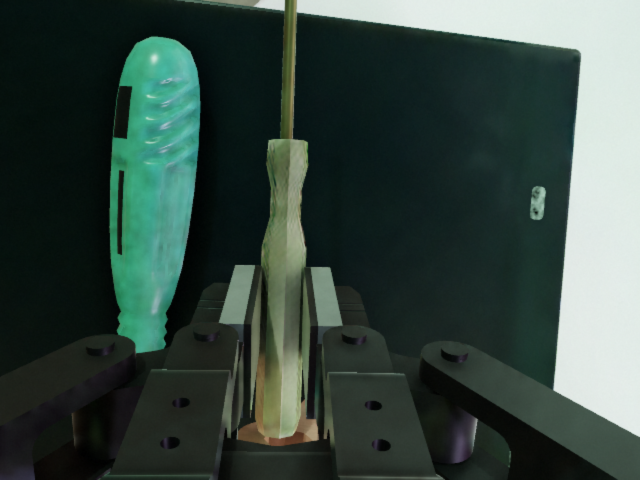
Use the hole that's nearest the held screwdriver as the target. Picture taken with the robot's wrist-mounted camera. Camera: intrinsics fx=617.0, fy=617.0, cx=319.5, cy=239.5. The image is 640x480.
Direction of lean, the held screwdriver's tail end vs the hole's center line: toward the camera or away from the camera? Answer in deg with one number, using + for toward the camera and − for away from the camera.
-1

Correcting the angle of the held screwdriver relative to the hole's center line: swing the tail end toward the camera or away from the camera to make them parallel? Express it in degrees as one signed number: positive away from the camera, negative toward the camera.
-1

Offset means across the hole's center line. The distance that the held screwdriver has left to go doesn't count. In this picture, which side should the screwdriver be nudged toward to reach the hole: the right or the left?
It should be nudged toward the right.

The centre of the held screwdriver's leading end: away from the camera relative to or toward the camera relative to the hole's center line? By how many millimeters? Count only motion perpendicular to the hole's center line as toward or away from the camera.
away, 0.2 mm
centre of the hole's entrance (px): (288,440)
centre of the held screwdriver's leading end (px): (277,430)
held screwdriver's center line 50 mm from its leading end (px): (282,240)
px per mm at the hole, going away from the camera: 1.6
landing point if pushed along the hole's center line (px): (276,438)
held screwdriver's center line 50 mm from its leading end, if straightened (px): (297,242)
